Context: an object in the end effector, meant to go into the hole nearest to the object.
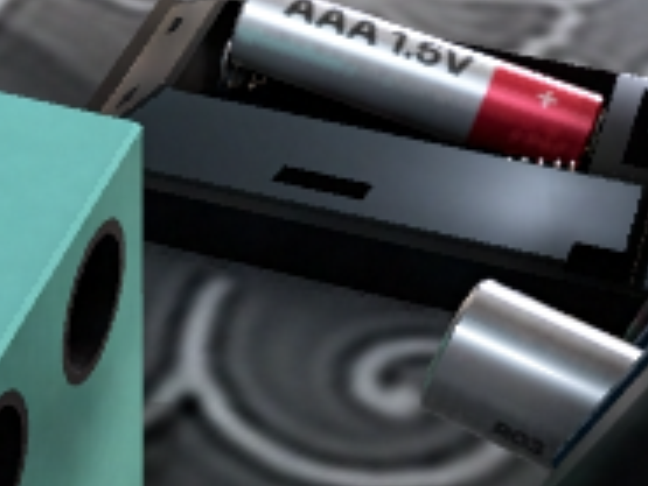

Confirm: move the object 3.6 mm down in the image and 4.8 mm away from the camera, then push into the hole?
Not yet. Swing the object's tail end 11 degrees up in the image, pivoting on its leading end. Then make that move, and slide it straight in.
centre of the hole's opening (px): (94, 303)
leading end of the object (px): (447, 340)
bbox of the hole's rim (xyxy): [67, 232, 120, 371]
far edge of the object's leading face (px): (453, 343)
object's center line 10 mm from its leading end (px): (574, 401)
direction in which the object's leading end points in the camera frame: [-0.86, -0.47, 0.22]
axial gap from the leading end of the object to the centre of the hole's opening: 28.0 mm
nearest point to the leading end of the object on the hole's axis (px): (439, 390)
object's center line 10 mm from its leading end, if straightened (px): (585, 374)
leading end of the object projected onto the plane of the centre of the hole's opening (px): (88, 253)
